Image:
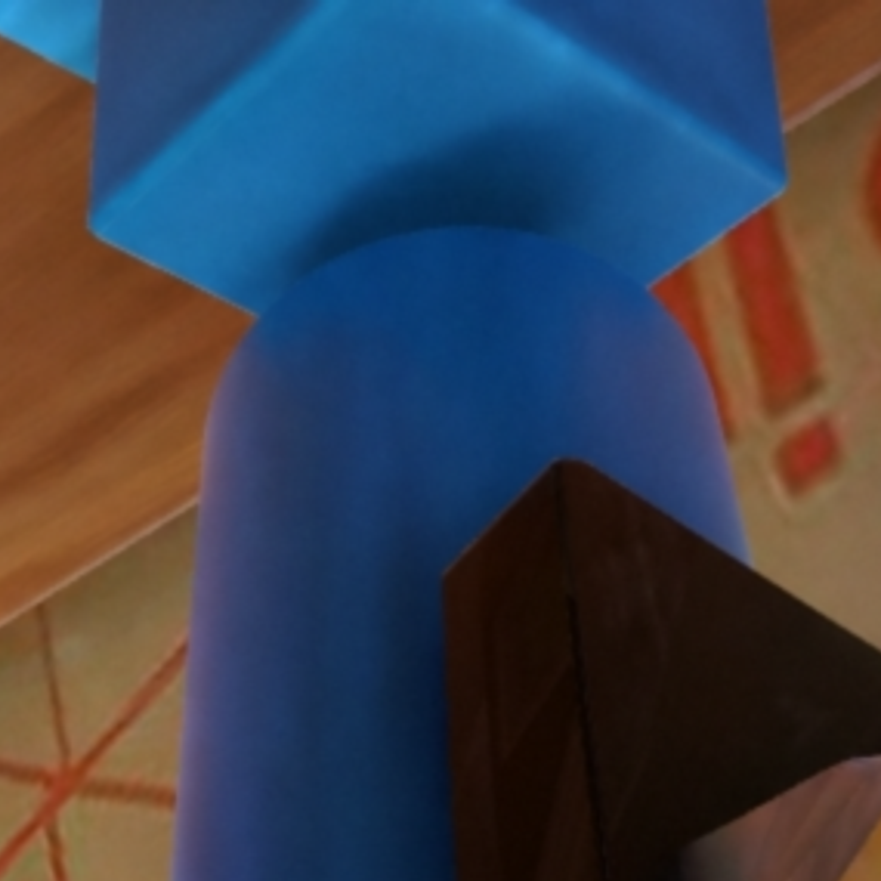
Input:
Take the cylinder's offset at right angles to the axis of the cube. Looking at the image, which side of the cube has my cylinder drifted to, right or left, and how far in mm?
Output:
Right, 0.9 mm
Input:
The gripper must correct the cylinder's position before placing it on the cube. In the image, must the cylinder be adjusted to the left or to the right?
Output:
To the left
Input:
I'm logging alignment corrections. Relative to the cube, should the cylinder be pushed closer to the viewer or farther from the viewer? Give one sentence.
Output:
It should be pushed closer to the viewer.
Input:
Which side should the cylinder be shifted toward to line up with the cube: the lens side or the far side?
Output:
the lens side
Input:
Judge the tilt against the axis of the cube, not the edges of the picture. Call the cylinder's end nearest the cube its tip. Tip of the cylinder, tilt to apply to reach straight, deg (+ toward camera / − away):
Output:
22.1°
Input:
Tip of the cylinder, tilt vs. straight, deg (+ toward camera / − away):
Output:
-22.1°
